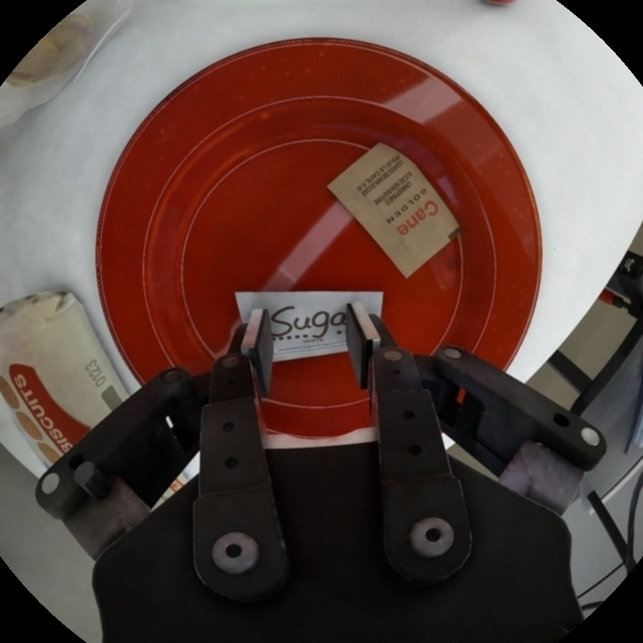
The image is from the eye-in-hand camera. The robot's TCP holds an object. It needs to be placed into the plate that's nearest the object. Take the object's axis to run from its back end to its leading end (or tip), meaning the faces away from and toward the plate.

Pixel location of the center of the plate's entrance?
(314, 300)
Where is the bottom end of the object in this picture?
(310, 325)
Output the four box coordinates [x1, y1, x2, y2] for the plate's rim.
[98, 45, 527, 458]
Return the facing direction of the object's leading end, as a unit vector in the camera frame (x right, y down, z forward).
[-0.05, -0.61, 0.79]
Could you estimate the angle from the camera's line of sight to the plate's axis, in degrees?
21°
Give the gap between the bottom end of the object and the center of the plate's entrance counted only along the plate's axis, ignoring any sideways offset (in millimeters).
5 mm
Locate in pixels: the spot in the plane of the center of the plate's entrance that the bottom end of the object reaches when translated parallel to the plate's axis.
(310, 320)
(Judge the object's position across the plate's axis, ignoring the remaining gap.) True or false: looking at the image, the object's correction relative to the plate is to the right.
True
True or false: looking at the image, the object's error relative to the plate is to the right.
False
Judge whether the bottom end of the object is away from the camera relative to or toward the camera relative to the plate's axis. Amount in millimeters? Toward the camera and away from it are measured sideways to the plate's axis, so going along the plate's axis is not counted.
away, 11 mm
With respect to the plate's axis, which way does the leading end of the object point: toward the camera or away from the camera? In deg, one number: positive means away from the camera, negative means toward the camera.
-12
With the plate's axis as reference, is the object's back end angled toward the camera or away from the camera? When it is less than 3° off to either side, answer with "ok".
away
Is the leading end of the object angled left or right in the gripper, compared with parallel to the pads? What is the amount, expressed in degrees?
Can't tell exactly from this view: somewhere between 14° left and 24° right. A closer look or another angle would help.
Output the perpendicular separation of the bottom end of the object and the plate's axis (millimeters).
11 mm
